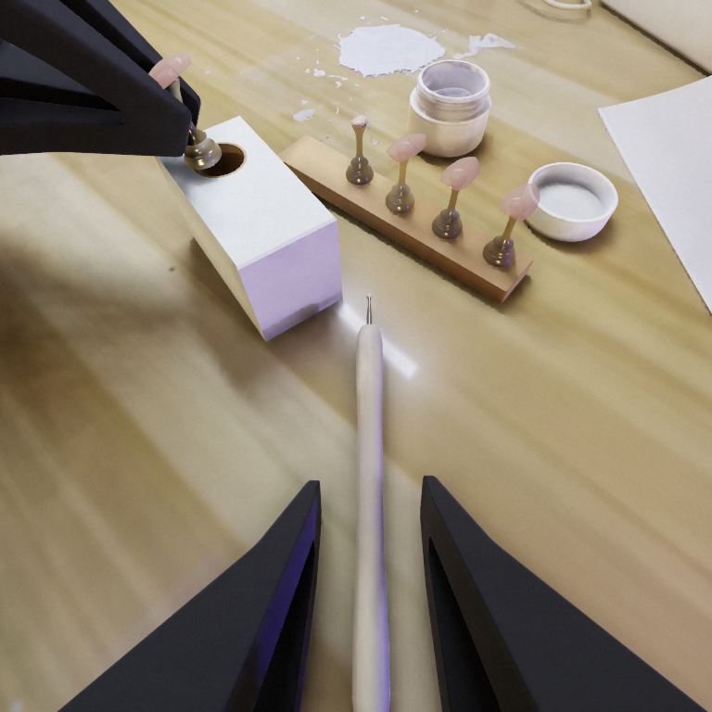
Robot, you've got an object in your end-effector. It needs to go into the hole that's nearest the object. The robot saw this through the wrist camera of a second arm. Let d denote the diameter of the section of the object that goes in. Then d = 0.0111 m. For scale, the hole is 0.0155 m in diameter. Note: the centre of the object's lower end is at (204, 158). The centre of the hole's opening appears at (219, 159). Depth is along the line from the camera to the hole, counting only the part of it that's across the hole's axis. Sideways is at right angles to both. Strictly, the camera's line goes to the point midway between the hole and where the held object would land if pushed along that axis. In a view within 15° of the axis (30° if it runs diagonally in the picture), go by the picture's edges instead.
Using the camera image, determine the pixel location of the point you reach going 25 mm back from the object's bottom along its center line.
(162, 69)

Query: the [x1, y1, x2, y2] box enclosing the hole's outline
[194, 143, 244, 176]

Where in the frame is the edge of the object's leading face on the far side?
(200, 147)

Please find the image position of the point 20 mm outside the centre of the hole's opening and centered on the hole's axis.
(197, 94)

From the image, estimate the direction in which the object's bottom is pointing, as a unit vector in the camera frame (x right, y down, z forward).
[0.11, 0.49, 0.87]

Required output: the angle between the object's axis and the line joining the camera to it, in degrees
59°

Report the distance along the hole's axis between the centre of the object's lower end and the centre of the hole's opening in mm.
3.1 mm

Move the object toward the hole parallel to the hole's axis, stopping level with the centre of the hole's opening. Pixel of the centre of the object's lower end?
(207, 167)

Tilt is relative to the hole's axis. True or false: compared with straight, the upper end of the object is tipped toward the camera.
False

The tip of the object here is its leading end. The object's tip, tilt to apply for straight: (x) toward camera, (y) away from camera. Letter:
y

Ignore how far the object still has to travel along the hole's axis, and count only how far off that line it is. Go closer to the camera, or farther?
Farther.

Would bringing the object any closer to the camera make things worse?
Yes

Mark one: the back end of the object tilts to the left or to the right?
left

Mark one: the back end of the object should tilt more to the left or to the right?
right

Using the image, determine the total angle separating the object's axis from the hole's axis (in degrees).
5°

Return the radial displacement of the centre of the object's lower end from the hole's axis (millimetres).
4.8 mm
